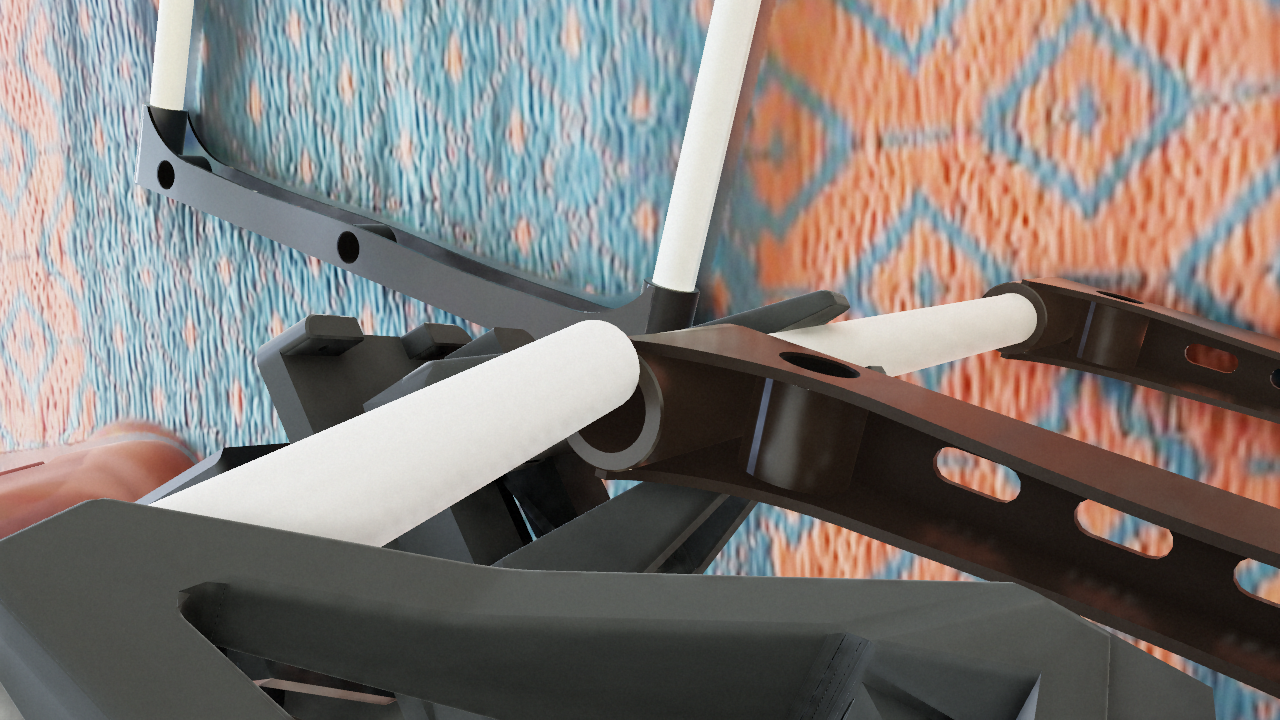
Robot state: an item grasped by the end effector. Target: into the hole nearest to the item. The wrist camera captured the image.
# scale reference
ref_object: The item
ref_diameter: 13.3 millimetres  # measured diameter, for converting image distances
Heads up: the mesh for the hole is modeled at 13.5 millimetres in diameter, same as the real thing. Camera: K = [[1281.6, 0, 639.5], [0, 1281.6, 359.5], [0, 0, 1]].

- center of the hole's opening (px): (607, 407)
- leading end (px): (597, 365)
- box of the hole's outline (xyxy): [570, 361, 645, 453]
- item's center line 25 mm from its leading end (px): (511, 408)
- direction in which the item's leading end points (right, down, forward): [0.40, -0.21, 0.89]
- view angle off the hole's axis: 37°
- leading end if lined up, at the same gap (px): (594, 410)
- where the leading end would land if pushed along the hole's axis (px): (610, 363)
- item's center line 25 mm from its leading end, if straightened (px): (481, 384)

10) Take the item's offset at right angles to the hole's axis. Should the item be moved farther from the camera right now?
Yes

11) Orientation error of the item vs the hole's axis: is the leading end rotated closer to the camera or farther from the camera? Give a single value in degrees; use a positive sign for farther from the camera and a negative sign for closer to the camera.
+9

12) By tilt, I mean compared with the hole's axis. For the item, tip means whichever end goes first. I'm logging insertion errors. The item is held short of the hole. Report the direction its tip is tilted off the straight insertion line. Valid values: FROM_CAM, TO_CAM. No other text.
FROM_CAM

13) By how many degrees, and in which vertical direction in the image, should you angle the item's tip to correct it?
9° down
